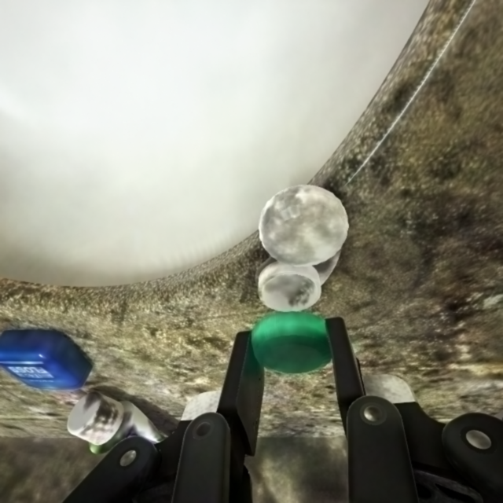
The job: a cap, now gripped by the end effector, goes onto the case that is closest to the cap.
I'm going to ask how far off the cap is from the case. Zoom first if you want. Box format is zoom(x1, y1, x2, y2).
zoom(210, 240, 350, 380)
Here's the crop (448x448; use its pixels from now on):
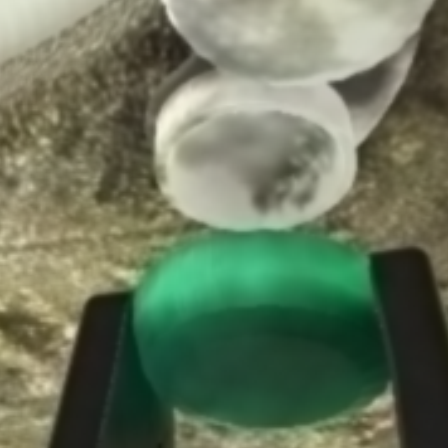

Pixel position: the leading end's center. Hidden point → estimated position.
(263, 305)

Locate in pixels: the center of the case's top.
(255, 172)

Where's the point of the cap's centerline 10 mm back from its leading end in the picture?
(266, 382)

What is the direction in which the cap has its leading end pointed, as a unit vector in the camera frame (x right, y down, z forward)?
[0.06, -0.67, 0.74]

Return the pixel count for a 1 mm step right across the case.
7.5

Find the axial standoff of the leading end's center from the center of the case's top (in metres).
0.0180 m

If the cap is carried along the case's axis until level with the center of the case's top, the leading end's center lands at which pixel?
(254, 189)

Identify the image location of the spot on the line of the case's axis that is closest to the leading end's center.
(263, 288)

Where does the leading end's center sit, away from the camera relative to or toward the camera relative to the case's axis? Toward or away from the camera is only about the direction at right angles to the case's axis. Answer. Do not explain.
Away

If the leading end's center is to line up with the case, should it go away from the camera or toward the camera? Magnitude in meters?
Toward, 0.0037 m

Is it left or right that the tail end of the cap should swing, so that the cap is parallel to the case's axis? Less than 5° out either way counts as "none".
none
